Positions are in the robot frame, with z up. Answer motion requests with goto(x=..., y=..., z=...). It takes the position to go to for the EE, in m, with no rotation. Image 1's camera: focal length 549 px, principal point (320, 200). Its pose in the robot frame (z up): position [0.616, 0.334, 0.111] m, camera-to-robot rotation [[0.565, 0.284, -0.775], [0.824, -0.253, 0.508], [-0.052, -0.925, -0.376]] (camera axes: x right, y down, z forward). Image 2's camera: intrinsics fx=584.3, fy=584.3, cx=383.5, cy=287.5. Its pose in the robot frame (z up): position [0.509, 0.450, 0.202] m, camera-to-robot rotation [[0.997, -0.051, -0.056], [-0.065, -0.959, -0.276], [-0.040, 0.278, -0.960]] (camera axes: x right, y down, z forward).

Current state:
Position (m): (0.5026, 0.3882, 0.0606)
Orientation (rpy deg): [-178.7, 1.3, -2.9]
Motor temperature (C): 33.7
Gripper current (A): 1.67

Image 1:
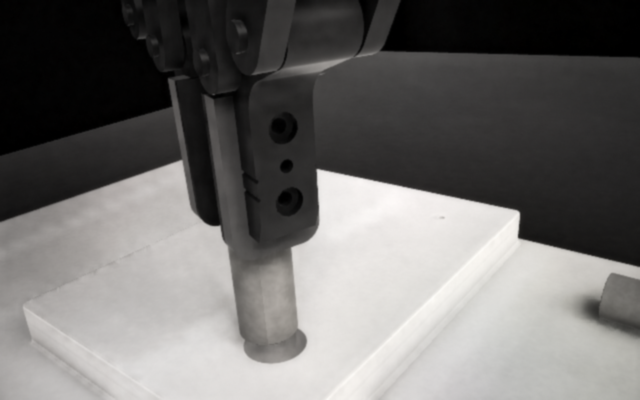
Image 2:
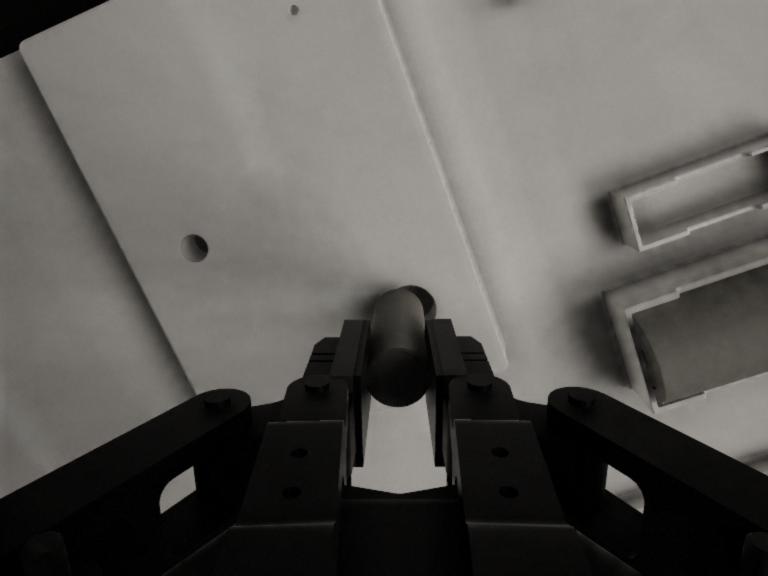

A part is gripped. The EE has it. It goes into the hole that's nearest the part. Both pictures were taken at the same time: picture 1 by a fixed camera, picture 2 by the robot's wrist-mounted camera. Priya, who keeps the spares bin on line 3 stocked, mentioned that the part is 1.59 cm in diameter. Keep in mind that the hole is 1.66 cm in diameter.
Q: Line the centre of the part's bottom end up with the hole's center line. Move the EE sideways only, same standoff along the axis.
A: goto(x=0.5064, y=0.3878, z=0.0606)
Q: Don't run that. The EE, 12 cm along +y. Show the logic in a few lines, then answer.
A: Now at (0.5026, 0.3882, 0.0606)
Move by (0.0000, 0.1200, 0.0000)
x: 0.5026 + 0.0000 = 0.5026
y: 0.3882 + 0.1200 = 0.5082
z: 0.0606 + 0.0000 = 0.0606
=> goto(x=0.5026, y=0.5082, z=0.0606)
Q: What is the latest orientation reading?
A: [-178.7, 1.3, -2.9]
